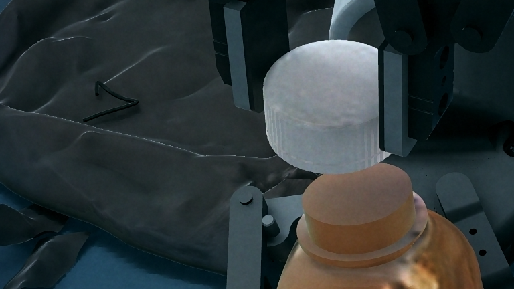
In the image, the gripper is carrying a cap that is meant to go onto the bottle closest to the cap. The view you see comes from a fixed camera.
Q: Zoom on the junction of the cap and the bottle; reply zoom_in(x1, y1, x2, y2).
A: zoom_in(190, 10, 460, 280)
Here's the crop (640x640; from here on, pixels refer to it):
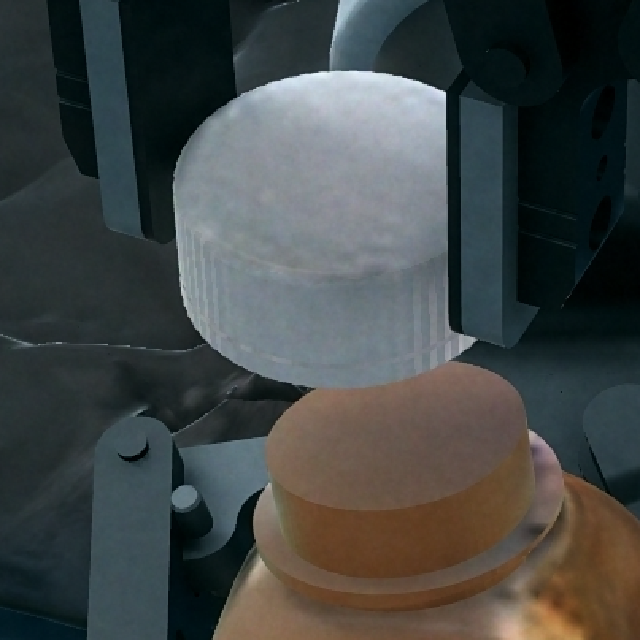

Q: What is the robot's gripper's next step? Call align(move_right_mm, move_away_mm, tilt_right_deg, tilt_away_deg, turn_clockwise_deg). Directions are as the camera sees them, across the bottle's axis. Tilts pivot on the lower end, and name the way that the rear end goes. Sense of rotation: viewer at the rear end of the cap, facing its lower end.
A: align(2.4, 0.3, -6, 11, 0)
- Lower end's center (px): (344, 278)
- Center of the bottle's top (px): (395, 432)
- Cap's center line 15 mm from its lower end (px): (339, 181)
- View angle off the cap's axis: 49°
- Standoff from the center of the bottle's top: 23.0 mm
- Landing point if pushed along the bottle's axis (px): (375, 437)
